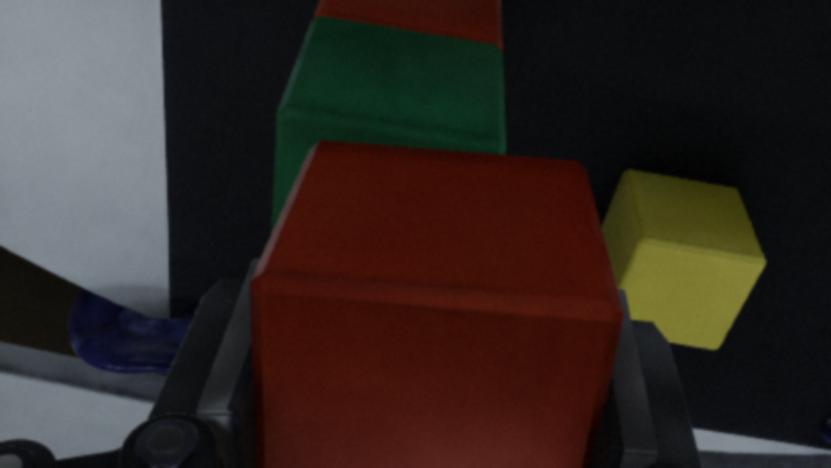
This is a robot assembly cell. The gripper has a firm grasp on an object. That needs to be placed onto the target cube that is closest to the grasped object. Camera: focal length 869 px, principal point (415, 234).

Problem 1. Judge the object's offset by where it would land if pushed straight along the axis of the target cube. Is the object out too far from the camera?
No

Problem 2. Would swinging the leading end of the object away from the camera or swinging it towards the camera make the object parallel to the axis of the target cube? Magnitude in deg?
towards, 9 deg

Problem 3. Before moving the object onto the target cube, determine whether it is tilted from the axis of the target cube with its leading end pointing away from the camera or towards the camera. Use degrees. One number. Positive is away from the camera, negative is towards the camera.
9

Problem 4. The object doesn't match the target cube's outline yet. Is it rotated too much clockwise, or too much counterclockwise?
It's rotated too much counterclockwise.

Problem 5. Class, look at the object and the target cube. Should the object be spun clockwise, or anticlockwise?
clockwise

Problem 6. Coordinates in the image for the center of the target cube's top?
(378, 220)

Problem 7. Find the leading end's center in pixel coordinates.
(438, 266)

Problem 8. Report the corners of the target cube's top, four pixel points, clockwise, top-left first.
(278, 112), (504, 147), (464, 312), (269, 283)

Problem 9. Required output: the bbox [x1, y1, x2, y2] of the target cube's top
[269, 112, 504, 312]

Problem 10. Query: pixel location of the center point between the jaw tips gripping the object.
(436, 300)

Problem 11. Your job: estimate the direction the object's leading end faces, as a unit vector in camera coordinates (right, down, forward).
[0.06, -0.47, 0.88]

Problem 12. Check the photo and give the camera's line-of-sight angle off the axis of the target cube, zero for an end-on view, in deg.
37 deg

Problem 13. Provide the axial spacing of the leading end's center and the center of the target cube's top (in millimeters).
29 mm

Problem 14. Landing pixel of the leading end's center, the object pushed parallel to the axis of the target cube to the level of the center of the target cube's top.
(444, 183)
